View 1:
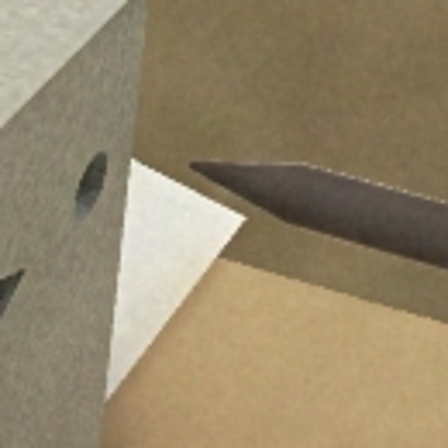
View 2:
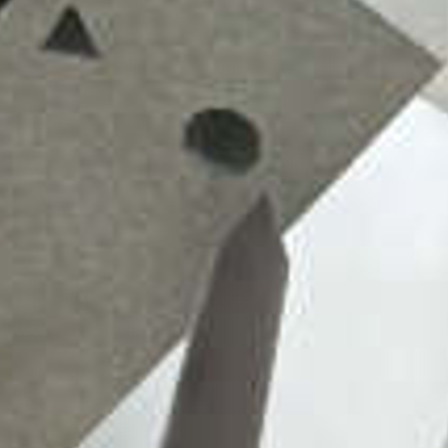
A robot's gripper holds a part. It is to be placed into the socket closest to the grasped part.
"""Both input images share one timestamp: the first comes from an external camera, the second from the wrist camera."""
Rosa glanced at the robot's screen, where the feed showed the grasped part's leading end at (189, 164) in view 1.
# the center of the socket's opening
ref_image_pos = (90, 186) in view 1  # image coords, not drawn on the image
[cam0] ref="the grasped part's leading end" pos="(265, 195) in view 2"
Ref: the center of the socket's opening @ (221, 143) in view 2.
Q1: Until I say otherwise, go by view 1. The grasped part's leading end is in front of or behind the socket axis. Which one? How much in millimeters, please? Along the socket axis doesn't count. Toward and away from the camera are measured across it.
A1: Behind, 1.2 mm

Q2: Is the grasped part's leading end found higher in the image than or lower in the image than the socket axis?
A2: Higher

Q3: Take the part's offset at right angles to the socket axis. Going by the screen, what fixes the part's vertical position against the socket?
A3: Bring it lower

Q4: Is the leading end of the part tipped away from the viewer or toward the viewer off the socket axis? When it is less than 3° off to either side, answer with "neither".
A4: neither

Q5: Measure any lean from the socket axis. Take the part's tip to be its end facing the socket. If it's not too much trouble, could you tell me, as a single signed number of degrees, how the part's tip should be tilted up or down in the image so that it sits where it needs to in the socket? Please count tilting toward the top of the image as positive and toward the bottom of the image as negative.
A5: +3°

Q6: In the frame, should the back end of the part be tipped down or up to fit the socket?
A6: down
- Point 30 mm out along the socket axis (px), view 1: (302, 262)
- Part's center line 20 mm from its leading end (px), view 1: (334, 205)
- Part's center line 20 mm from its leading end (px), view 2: (243, 296)
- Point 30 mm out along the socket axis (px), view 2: (166, 290)
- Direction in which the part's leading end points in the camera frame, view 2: [0.17, -0.48, 0.86]
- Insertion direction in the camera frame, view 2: [0.21, -0.52, 0.83]
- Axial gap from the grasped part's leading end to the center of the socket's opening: 11.5 mm
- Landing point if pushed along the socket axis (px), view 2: (280, 144)
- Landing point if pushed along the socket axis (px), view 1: (111, 137)

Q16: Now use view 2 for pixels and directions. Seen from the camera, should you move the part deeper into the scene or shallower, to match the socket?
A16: Deeper

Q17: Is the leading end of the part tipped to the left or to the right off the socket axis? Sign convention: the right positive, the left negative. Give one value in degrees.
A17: -2

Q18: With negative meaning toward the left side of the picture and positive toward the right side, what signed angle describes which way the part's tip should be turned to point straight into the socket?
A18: +2°
